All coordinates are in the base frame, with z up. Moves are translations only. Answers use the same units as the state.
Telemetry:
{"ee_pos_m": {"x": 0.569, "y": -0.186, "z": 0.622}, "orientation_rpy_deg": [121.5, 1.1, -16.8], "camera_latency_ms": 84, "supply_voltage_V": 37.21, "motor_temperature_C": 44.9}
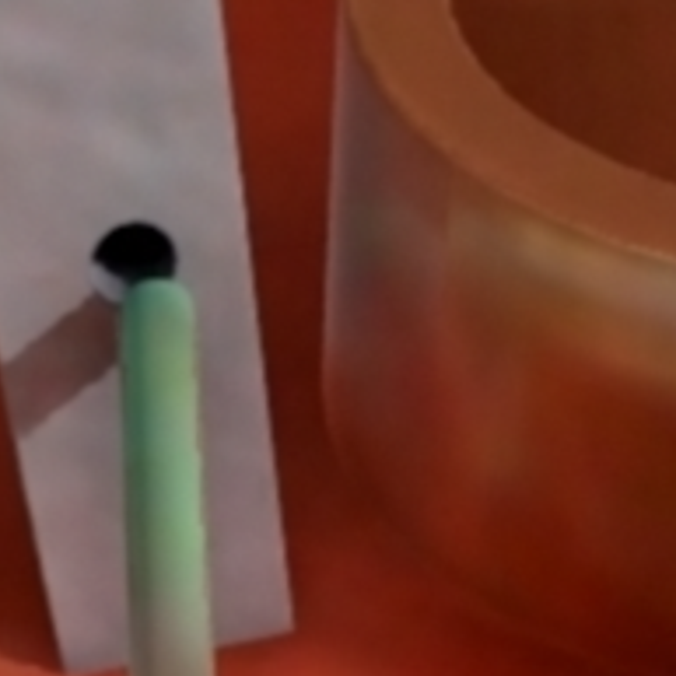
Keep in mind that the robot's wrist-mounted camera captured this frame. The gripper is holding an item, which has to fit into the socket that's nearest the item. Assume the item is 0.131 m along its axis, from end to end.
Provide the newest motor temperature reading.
44.9 C
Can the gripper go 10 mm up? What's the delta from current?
{"x": 0.000, "y": 0.000, "z": 0.010}
